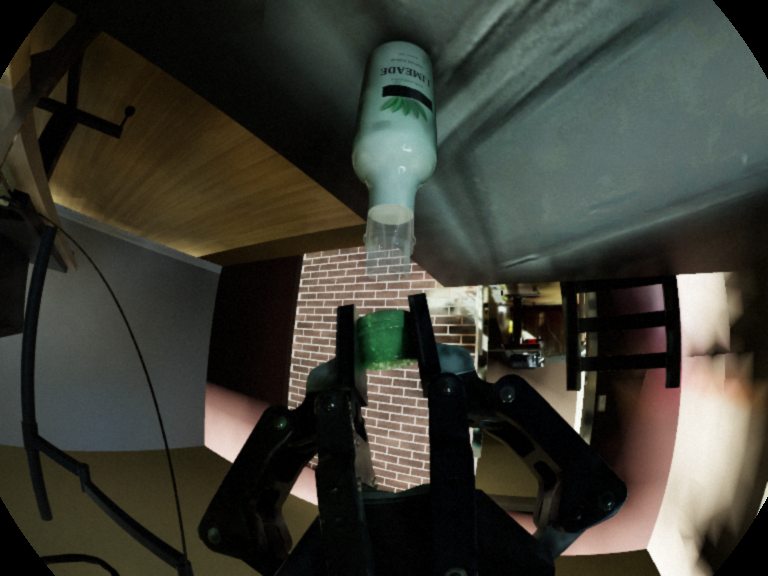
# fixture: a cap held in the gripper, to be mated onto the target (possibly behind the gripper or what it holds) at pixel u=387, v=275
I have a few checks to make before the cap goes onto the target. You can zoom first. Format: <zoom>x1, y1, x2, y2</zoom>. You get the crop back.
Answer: <zoom>300, 250, 470, 420</zoom>
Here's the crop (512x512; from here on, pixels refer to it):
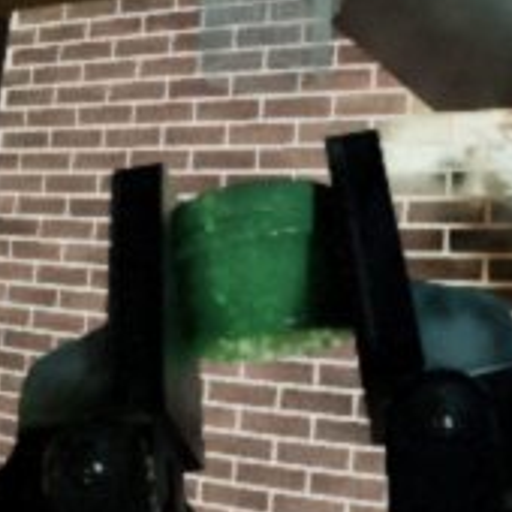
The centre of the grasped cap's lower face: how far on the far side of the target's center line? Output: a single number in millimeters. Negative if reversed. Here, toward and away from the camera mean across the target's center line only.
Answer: -9
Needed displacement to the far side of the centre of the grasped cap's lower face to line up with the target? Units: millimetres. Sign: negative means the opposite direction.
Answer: 9
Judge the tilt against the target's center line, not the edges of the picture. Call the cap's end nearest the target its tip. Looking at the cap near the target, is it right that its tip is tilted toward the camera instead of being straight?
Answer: No
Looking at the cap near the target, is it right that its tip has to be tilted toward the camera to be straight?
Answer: Yes
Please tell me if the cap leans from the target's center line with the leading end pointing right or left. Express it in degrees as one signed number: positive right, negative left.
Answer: -11
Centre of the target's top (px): x=262, y=77
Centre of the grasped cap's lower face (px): x=254, y=210
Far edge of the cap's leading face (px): x=255, y=236
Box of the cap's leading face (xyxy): [165, 177, 342, 238]
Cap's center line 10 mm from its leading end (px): x=264, y=279
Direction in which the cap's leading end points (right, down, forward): [-0.14, -0.90, 0.41]
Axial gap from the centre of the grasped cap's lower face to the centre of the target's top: 22 mm
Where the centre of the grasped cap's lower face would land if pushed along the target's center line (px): x=263, y=61
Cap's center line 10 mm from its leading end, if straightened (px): x=249, y=281
